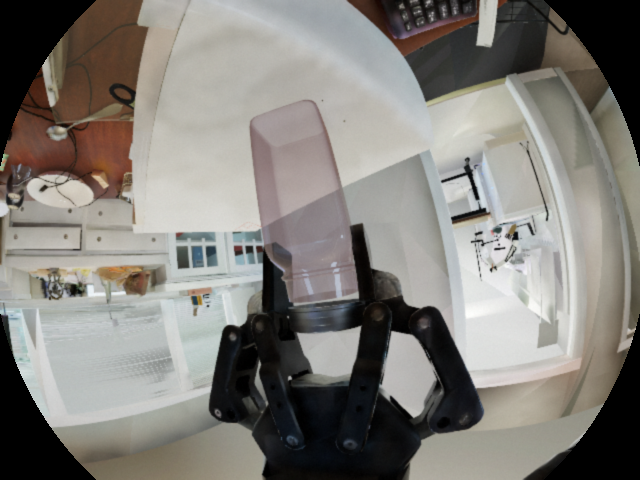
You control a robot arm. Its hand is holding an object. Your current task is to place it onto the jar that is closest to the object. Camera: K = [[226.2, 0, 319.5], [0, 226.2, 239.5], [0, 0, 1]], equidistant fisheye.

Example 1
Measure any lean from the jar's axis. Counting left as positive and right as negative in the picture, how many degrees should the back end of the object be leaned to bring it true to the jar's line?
-2.5°
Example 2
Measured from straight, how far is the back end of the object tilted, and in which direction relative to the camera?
5.3°, toward the camera
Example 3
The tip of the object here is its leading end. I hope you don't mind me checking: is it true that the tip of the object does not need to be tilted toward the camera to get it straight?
No
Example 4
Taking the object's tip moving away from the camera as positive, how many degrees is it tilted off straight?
5.3°
